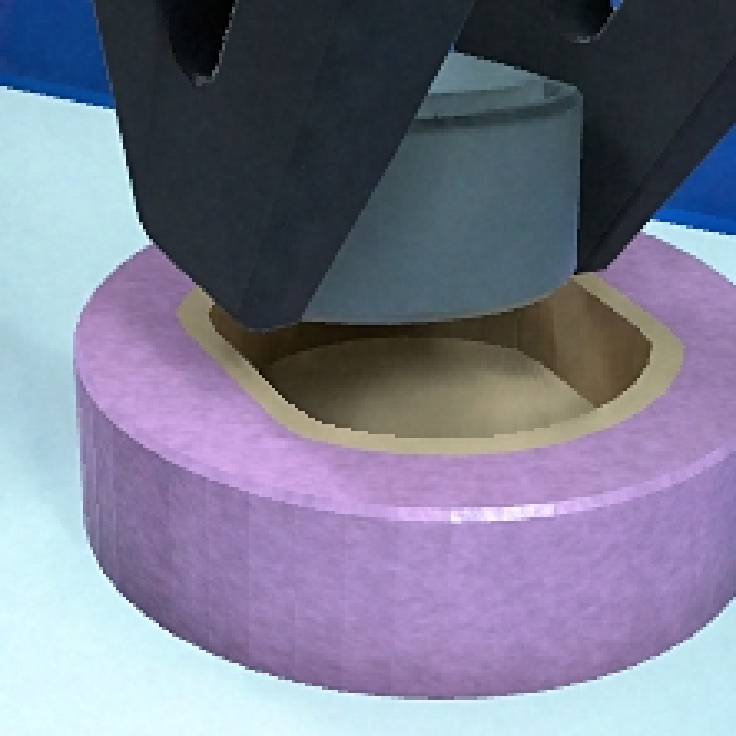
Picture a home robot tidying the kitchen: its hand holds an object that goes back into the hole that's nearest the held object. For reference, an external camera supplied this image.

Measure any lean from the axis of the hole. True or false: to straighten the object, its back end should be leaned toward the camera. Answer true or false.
true
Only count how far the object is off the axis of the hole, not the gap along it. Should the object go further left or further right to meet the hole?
right
